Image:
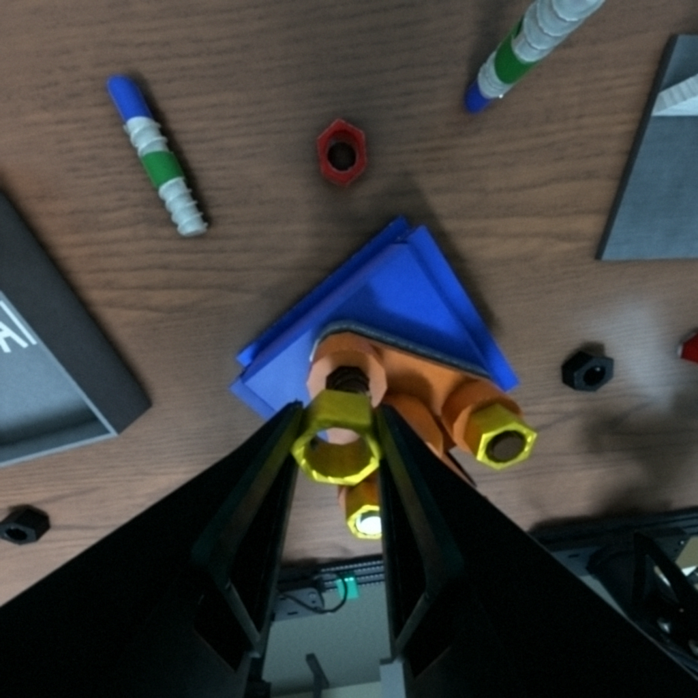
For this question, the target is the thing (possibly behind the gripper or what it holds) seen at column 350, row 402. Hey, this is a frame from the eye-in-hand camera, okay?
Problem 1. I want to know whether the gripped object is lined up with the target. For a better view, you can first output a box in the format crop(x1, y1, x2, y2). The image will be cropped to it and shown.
crop(280, 350, 420, 490)
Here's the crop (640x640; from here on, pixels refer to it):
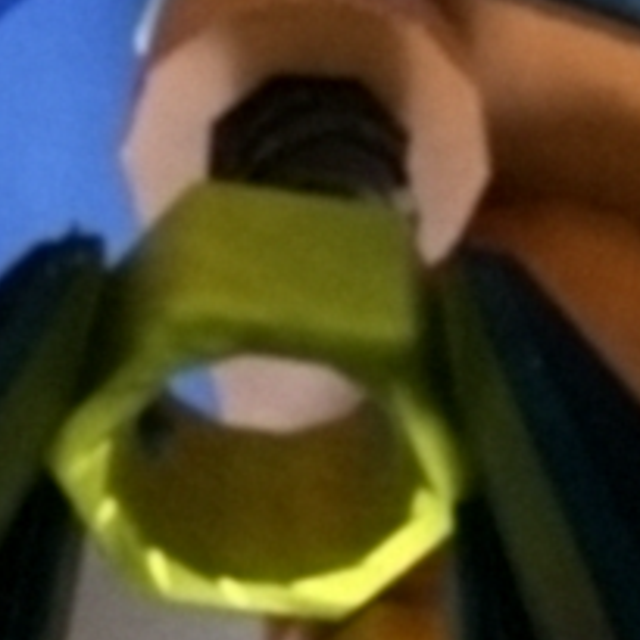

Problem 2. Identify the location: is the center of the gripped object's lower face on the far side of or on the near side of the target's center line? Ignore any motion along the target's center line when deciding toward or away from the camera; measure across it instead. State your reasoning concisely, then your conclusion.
Leading end at [272, 329], target at [324, 242]
Gap along the axis ≈ 16.5 mm
Pushed straight on, it lands at [269, 223]
Its miss has a component of 23.6 px to the near side
Scale that way ≈ 8.33 px/mm
Offset = 23.6 / 8.33 = 2.8 mm
Final answer: near side

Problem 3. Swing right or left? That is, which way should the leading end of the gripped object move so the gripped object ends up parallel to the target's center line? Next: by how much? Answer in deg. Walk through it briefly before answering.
Leading end at [272, 329]
10 mm back along its center line: [266, 417]
If it were straight, that would be at [274, 412]
The difference has a component of 8.4 px left
At about 12.72 px/mm, that's 8.4 / 12.72 = 0.7 mm
Its tail end leans asin(0.7 / 10) = 4° that way, so its leading end points right
Final answer: left, 4°

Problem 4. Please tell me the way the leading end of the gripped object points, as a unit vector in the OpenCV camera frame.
[0.01, -0.42, 0.91]
